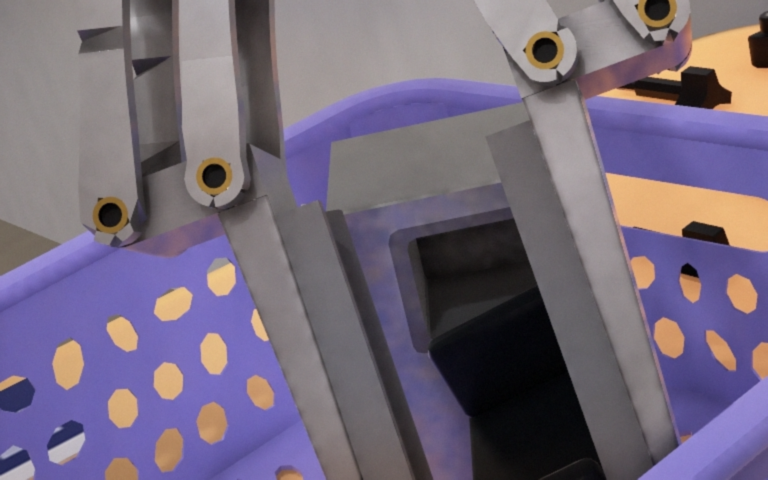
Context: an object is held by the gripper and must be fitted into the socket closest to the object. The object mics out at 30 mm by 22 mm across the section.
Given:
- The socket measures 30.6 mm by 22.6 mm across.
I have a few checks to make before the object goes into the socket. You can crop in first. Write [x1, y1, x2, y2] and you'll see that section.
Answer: [290, 30, 740, 480]
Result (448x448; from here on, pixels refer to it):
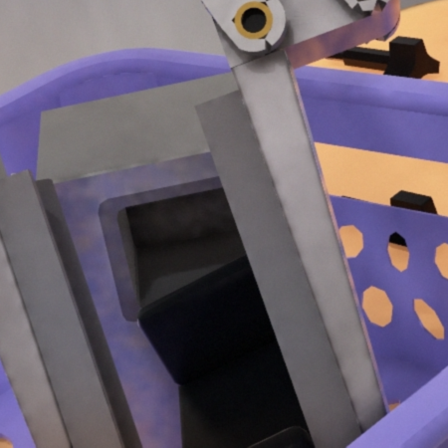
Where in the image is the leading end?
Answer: [226, 317]
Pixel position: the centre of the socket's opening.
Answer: [202, 245]
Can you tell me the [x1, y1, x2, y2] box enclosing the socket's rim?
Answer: [114, 178, 288, 309]
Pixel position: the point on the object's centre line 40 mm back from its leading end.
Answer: [238, 418]
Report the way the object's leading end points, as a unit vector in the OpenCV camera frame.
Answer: [0.02, -0.39, 0.92]
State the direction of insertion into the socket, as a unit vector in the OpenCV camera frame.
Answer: [0.00, -0.40, 0.92]
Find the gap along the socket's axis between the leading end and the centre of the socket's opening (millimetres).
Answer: 7.0 mm
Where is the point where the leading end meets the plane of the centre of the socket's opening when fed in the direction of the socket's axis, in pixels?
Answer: [224, 301]
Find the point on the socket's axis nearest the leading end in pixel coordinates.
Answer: [204, 260]
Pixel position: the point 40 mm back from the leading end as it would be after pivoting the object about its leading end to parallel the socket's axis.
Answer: [242, 420]
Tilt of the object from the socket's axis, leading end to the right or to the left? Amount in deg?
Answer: Right, 0.9 degrees
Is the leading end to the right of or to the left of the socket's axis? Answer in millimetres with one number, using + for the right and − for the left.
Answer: 2.7
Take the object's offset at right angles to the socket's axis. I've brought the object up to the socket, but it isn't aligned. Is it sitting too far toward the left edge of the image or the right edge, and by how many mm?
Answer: The right edge, 2.7 mm
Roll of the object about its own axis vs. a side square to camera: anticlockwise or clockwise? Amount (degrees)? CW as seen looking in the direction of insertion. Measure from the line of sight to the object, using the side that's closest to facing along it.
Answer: Anticlockwise, 22.1 degrees
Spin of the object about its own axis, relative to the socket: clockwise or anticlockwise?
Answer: Anticlockwise
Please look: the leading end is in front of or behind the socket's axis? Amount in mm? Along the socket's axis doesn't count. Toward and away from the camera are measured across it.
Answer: Behind, 13.2 mm
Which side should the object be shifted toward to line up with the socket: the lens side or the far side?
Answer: the lens side
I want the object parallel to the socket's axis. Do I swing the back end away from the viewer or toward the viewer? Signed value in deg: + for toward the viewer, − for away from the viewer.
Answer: -0.8
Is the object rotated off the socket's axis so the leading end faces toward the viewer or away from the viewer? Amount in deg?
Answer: Away, 0.8 degrees
